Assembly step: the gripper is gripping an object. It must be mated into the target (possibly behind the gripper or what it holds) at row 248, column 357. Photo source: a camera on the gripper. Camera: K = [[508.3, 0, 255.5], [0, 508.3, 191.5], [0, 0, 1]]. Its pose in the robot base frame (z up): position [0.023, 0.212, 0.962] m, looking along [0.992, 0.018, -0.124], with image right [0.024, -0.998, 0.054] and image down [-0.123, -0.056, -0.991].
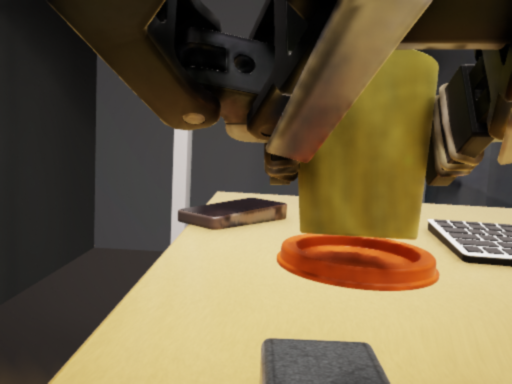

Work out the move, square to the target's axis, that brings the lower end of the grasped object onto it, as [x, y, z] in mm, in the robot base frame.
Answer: [5.6, -1.4, 0.0]

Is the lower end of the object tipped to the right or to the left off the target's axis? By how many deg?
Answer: Right, 2°

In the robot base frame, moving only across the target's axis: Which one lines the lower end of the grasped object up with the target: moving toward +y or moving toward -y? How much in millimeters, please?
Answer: -y, 1 mm

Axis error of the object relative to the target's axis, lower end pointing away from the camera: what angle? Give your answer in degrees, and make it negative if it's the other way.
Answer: -11

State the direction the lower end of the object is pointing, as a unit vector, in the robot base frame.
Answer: [-0.20, 0.00, -0.98]

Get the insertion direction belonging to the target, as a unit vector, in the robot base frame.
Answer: [0.00, 0.00, -1.00]

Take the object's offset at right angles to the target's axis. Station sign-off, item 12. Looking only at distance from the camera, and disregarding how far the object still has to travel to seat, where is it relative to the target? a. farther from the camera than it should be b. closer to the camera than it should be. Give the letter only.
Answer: b

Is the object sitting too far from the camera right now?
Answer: No

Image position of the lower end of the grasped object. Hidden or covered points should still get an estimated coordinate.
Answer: [357, 236]

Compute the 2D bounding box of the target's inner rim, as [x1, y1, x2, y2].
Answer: [298, 235, 420, 265]

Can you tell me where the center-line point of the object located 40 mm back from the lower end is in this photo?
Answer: [362, 111]

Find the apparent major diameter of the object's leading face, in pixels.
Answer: 118 px

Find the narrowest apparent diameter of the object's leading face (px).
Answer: 1 px

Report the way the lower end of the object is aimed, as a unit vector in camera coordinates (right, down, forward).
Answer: [-0.06, 1.00, -0.08]

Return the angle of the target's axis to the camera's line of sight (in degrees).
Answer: 77°
